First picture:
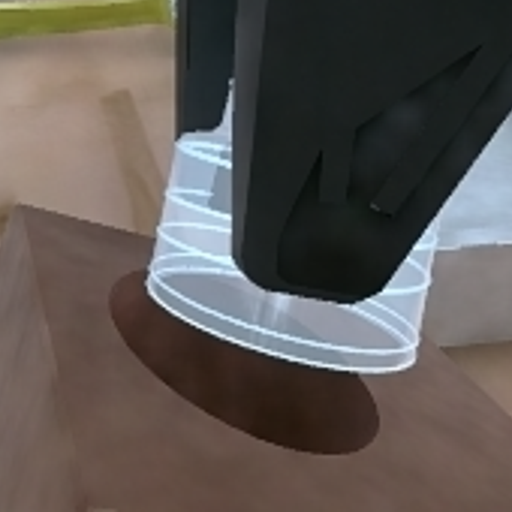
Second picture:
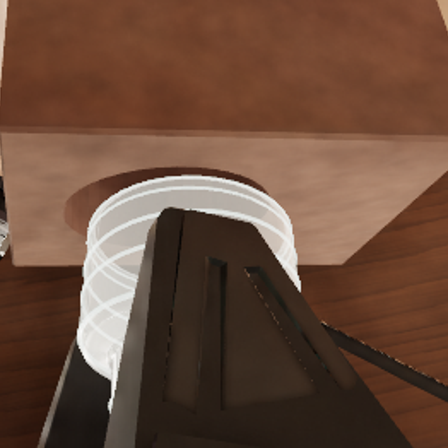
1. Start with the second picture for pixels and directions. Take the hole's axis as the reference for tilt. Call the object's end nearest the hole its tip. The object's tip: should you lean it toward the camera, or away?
toward
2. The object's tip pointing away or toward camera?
away
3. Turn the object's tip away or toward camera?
toward
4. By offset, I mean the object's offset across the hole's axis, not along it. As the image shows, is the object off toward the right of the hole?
Yes
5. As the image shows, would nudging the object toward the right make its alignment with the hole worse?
Yes
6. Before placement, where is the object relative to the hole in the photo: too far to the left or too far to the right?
It's too far to the right.
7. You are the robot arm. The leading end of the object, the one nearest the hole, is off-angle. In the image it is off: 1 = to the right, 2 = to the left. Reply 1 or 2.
1
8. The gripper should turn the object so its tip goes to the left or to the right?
So the tip goes to the left.
